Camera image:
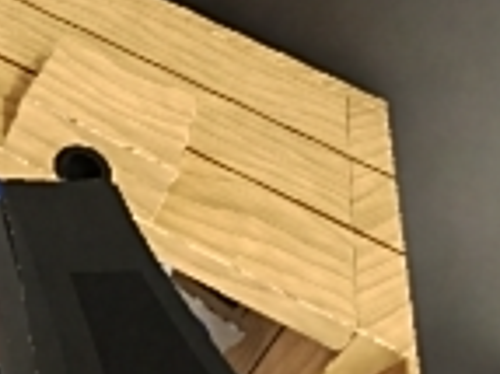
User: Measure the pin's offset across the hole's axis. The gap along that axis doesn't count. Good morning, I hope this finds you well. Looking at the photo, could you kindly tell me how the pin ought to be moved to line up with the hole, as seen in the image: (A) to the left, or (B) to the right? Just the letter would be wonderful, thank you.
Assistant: A
